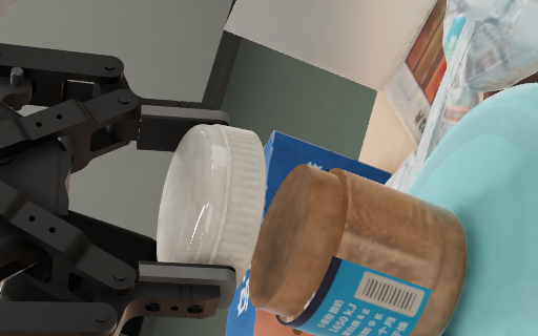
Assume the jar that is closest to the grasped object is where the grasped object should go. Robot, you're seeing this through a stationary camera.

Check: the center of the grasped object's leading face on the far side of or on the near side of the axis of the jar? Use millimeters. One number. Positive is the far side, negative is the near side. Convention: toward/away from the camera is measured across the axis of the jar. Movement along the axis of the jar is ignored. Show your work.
Leading end at (235, 214), jar at (279, 235)
Gap along the axis ≈ 18.5 mm
Pushed straight on, it lands at (276, 228)
Its miss has a component of 5.1 px to the far side
Scale that way ≈ 0.68 px/mm
Offset = 5.1 / 0.68 = 7.5 mm
Answer: +7.5
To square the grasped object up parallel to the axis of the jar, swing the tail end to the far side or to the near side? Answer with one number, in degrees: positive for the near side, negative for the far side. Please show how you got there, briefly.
Leading end at (235, 214)
20 mm back along its center line: (189, 206)
If it were straight, that would be at (190, 198)
The difference has a component of 0.7 px to the near side
At about 0.51 px/mm, that's 0.7 / 0.51 = 1.4 mm
Its tail end leans asin(1.4 / 20) = 4° that way, so its leading end points to the far side
Answer: -4
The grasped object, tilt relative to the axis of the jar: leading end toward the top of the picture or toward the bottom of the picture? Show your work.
Leading end at (235, 214)
20 mm back along its center line: (189, 206)
If it were straight, that would be at (190, 198)
The difference has a component of 7.5 px toward the bottom of the picture
At about 2.47 px/mm, that's 7.5 / 2.47 = 3.0 mm
Its tail end leans asin(3.0 / 20) = 9° that way, so its leading end points toward the top of the picture
Answer: up
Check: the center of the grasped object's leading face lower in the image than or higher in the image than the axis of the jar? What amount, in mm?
higher, 2.0 mm
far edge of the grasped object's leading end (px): (211, 207)
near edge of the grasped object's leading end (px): (262, 222)
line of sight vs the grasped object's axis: 72°
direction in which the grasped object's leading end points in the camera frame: [0.93, 0.18, 0.32]
